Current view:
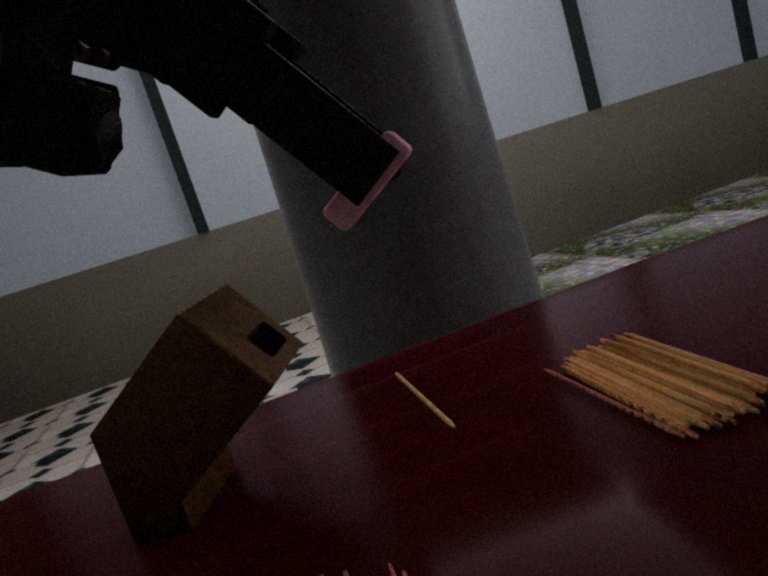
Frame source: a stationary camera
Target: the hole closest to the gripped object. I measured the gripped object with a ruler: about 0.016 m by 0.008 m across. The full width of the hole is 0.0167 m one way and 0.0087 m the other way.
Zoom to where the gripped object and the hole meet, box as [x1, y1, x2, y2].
[160, 110, 500, 450]
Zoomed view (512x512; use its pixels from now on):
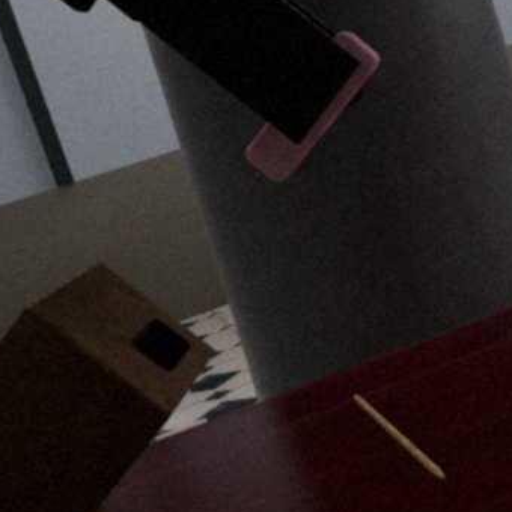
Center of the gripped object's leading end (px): [266, 166]
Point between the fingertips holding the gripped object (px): [334, 98]
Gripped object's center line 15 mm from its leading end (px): [321, 96]
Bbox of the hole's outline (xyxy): [128, 316, 192, 374]
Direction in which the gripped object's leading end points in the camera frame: [-0.63, 0.74, 0.22]
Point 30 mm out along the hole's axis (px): [262, 213]
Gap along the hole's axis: 37 mm
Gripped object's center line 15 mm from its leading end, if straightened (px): [320, 95]
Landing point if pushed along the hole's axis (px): [143, 327]
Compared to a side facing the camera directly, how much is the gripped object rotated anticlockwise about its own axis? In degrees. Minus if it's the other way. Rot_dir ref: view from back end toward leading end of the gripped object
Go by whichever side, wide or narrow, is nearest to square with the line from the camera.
-2
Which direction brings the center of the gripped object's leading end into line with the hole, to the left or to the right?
Right
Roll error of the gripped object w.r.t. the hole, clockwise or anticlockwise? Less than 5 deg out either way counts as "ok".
ok
